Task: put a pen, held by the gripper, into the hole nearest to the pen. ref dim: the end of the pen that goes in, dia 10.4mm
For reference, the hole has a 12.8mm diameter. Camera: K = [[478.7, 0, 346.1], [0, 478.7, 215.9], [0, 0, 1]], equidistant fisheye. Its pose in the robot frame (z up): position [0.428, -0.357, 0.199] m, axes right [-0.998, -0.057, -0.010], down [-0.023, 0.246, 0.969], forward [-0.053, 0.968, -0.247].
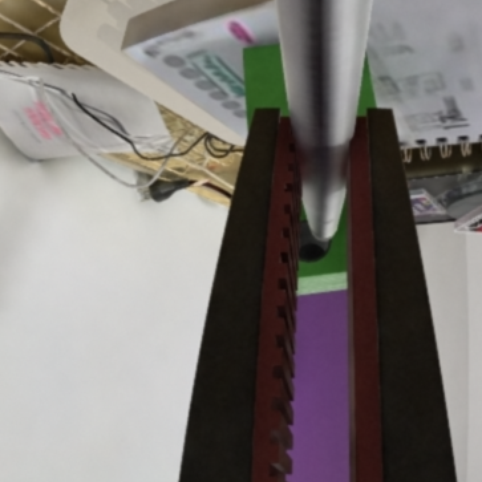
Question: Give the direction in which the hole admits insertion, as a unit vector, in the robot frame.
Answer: [0.00, 1.00, 0.00]
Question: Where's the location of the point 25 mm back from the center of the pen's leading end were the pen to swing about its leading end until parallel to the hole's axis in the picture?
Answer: [324, 209]
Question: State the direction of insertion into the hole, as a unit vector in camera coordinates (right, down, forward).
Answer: [-0.06, 0.25, 0.97]
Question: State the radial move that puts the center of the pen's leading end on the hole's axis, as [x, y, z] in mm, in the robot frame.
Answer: [4.6, 0.0, 1.9]
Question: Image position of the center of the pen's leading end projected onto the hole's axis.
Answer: [308, 235]
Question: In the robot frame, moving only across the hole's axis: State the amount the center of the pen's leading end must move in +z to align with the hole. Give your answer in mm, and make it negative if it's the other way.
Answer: 1.9
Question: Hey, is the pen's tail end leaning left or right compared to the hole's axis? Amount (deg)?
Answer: 1° left
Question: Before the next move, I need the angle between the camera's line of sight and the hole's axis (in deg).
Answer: 11
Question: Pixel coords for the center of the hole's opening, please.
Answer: [309, 240]
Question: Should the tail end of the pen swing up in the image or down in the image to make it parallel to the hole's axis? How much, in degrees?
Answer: 1° down
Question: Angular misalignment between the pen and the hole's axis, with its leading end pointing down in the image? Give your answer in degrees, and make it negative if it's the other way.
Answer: 1
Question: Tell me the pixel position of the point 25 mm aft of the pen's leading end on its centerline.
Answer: [323, 208]
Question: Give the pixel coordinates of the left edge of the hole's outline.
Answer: [289, 240]
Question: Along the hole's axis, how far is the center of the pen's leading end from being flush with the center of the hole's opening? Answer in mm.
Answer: Hard to tell when looking along the axis: roughly 1 to 18 mm. A side view would settle it.
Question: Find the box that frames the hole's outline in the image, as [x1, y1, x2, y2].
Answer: [289, 221, 328, 260]
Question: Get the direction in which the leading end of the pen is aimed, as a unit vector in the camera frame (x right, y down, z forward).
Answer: [-0.04, 0.26, 0.96]
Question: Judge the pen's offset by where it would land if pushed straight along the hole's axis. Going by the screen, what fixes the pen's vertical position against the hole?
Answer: Bring it lower
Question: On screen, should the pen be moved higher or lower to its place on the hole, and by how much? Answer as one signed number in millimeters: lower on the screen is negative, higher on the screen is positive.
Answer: -1.8 mm
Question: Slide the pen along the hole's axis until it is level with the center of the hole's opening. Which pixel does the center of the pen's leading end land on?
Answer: [323, 235]
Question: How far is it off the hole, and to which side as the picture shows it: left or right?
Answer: 4.7 mm to the right
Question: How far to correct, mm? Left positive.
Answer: 4.7 mm
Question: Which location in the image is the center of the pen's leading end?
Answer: [323, 230]
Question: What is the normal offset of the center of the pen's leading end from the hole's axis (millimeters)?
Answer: 5.0
